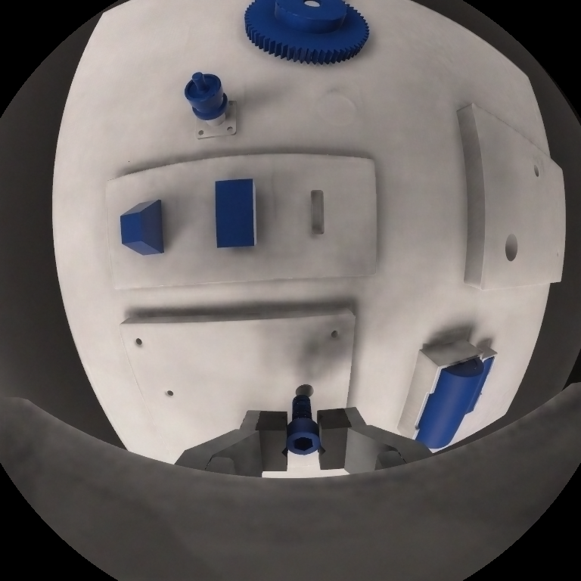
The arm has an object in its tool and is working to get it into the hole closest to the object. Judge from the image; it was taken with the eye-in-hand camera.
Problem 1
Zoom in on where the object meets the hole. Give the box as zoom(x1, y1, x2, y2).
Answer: zoom(230, 350, 350, 470)
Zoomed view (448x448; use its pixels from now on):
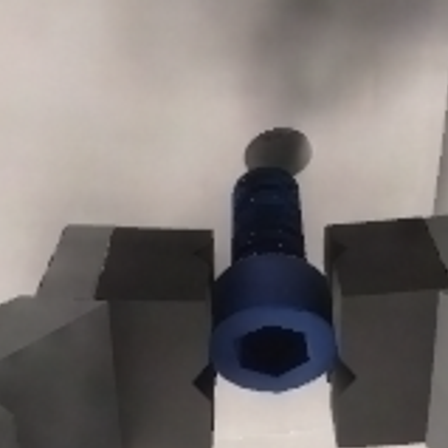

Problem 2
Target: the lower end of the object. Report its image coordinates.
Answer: (265, 191)

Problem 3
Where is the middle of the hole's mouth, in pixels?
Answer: (278, 155)

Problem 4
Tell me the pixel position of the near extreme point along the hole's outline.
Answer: (273, 129)

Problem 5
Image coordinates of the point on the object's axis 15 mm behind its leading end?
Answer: (269, 268)

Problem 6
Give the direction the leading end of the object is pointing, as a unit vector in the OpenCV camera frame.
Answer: [0.02, -0.12, 0.99]

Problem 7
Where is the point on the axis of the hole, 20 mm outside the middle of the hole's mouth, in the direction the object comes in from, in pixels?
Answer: (305, 264)

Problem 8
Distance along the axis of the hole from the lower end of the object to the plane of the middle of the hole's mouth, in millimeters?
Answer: 9.2 mm

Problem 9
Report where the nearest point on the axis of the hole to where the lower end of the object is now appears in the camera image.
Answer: (290, 202)

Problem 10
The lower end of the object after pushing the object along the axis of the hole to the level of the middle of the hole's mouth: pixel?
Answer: (255, 144)

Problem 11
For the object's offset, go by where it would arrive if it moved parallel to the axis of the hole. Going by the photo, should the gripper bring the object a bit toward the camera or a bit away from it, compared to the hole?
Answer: A bit away from the camera, 2.7 mm.

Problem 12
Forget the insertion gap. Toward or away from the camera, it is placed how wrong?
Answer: Too much toward the camera

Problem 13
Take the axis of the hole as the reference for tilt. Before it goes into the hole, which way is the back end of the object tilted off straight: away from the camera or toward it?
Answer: The back end is tilted 8.9° toward the camera.

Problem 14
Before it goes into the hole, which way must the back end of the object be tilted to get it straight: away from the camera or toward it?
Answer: The back end must be tilted 8.9° away from the camera.
